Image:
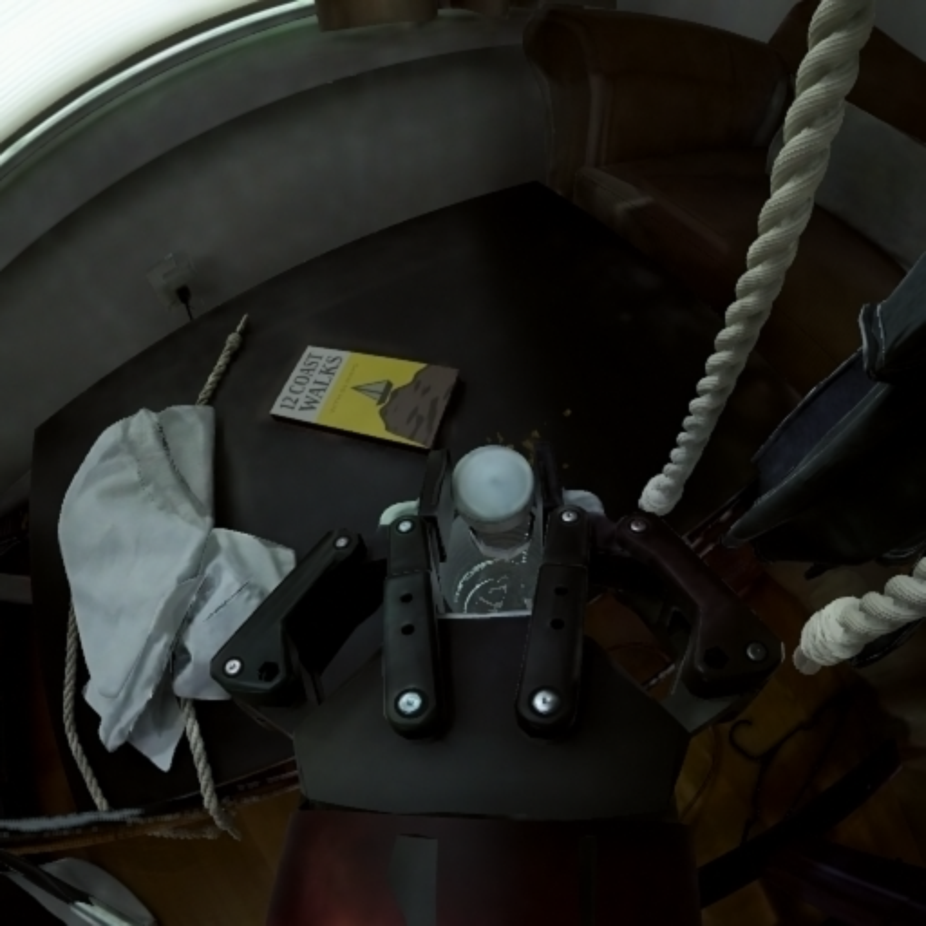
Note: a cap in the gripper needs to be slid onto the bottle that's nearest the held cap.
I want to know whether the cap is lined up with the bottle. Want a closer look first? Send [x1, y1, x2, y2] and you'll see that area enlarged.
[430, 390, 620, 580]
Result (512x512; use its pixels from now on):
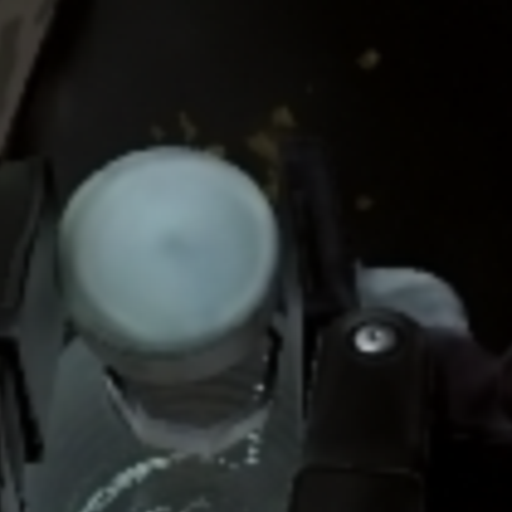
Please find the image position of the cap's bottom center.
[172, 280]
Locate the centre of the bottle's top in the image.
[194, 354]
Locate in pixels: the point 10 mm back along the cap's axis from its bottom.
[165, 251]
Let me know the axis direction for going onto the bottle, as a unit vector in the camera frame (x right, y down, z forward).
[0.07, 0.48, 0.88]
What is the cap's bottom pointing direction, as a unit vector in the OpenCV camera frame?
[0.16, 0.44, 0.89]
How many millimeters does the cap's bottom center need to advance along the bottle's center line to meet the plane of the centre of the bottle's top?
3.1 mm
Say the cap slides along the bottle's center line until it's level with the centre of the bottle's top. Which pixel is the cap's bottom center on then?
[173, 290]
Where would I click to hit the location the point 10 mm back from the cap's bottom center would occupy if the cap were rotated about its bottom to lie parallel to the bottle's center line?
[172, 248]
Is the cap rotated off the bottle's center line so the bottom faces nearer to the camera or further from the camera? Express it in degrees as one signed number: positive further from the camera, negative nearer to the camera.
2
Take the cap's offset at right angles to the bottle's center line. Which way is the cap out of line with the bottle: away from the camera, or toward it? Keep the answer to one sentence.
It is out of line away from the camera.
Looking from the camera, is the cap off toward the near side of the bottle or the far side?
Far side
